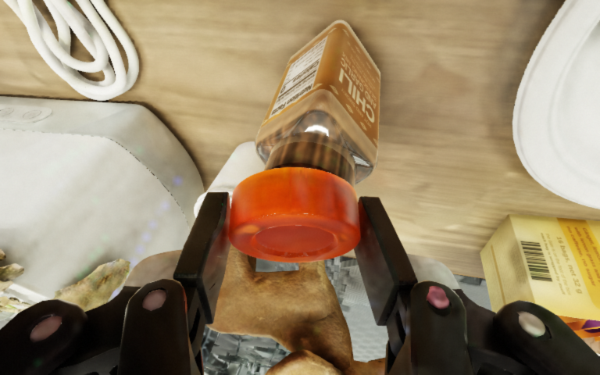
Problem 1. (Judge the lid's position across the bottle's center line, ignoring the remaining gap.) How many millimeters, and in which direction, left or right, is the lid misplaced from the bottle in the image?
3.2 mm, left
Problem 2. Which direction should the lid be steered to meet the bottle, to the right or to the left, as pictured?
It should be steered to the right.
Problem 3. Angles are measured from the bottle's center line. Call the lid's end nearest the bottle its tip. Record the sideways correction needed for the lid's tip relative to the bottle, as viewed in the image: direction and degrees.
Right, 12°
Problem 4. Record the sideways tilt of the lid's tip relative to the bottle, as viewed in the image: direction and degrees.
Left, 12°
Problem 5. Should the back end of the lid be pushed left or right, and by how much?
Left, 12°
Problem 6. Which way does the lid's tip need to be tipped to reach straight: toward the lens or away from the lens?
Away from the lens, by 7°.
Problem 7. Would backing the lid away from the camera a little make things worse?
No
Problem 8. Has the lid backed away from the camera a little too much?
No
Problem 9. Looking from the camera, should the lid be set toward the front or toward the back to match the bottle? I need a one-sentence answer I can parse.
It should be set toward the back.
